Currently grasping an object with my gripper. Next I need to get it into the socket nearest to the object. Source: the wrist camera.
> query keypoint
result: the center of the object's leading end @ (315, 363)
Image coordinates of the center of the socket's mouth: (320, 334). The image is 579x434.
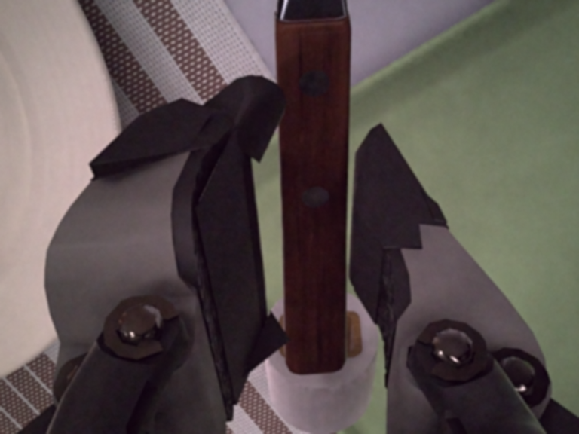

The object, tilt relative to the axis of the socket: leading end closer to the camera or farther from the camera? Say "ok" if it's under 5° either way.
Closer
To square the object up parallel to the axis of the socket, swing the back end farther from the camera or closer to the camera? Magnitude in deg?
Closer, 8°
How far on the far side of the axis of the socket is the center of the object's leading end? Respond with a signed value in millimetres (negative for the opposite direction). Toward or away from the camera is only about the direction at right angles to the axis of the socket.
-18.1
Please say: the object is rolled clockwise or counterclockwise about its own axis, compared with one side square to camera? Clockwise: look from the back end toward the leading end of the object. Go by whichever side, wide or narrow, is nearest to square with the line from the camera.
Counterclockwise
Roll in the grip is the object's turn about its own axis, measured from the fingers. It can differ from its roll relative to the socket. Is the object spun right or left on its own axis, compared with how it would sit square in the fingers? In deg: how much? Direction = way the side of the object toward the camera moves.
Right, 4°
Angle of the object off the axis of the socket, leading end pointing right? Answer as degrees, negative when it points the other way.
0
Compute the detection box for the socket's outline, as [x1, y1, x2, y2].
[286, 315, 354, 354]
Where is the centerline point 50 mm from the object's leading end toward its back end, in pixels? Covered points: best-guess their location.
(313, 226)
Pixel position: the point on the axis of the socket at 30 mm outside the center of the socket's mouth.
(319, 278)
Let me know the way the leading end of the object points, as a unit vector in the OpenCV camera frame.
[0.03, 0.74, 0.67]
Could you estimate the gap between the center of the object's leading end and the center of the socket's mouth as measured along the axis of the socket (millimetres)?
16.5 mm
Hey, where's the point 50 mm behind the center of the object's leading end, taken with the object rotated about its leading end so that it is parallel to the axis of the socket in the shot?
(312, 251)
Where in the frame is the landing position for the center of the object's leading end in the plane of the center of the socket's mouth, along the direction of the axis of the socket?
(315, 390)
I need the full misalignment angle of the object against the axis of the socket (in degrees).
8°
